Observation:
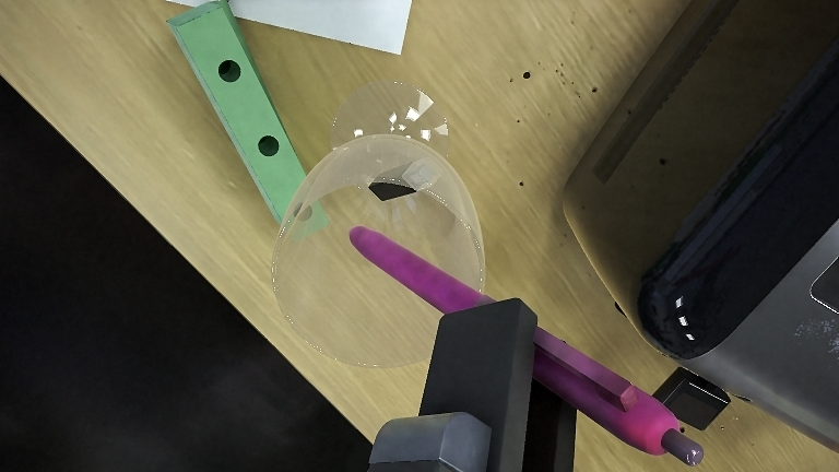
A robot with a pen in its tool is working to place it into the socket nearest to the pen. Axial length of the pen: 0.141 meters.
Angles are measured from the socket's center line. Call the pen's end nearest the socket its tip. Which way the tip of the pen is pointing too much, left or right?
It points too much to the left.
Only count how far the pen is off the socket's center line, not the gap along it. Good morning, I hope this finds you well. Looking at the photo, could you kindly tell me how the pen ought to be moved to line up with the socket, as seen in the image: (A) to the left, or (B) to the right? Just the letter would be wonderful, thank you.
B
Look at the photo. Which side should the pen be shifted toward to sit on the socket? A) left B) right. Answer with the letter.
B
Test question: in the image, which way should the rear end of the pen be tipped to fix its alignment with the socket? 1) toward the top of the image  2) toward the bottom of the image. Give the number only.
2
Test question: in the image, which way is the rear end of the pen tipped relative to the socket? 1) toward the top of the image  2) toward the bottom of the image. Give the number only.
1
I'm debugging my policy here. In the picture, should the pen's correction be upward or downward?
Downward
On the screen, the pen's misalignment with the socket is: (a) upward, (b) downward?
(a) upward
